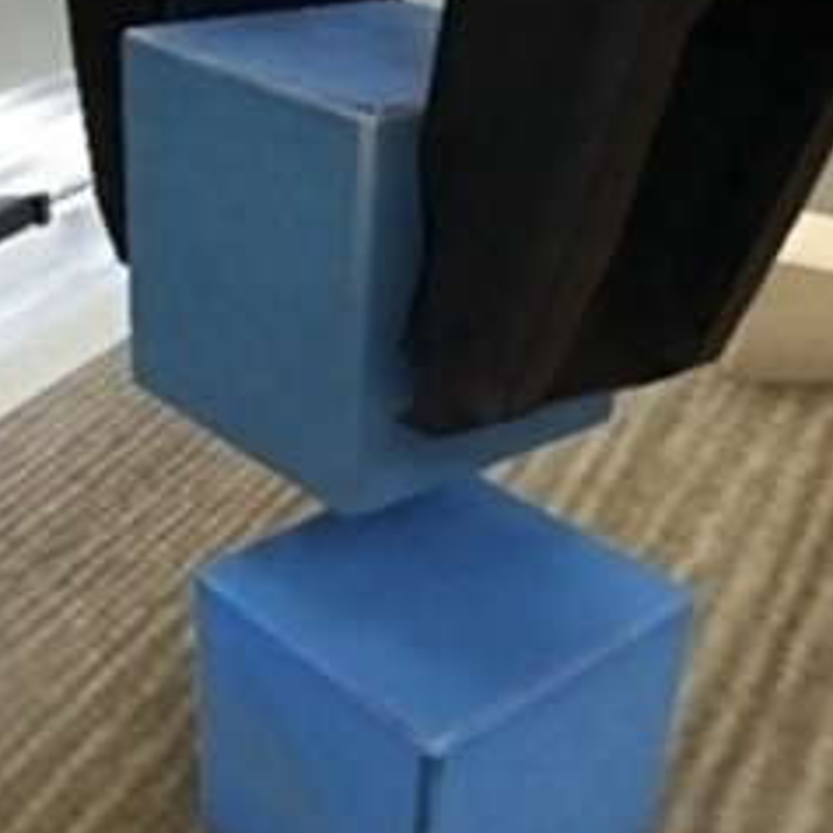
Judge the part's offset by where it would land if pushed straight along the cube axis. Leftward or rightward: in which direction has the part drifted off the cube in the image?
Leftward
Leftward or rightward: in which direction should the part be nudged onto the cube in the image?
Rightward
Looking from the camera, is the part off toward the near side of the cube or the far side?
Far side
